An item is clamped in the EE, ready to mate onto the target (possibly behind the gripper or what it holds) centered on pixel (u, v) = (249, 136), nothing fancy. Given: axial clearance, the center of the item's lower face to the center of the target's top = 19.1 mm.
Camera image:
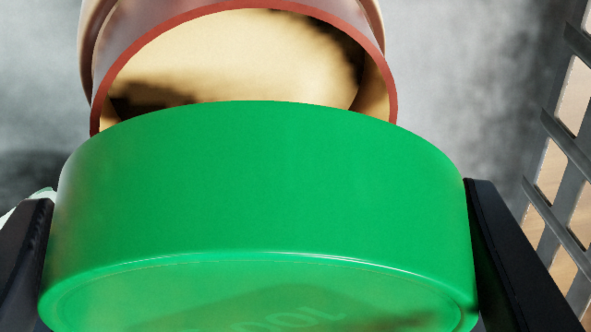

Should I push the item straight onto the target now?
Not yet. Swing the item's tail end 10.9 degrees right and 15.8 degrees toward the camera, pivoting on its leading end. Then push it straight on.
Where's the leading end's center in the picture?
(264,211)
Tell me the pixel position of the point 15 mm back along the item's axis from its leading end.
(262,296)
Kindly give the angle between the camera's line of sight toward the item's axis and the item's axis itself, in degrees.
65.2 degrees
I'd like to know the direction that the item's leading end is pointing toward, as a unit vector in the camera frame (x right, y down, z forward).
[0.00, -0.87, 0.49]
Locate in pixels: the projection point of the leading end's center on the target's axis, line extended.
(263,209)
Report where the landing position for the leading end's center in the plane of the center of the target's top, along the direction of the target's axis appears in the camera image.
(251,138)
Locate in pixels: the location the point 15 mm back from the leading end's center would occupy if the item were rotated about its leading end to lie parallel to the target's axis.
(277,283)
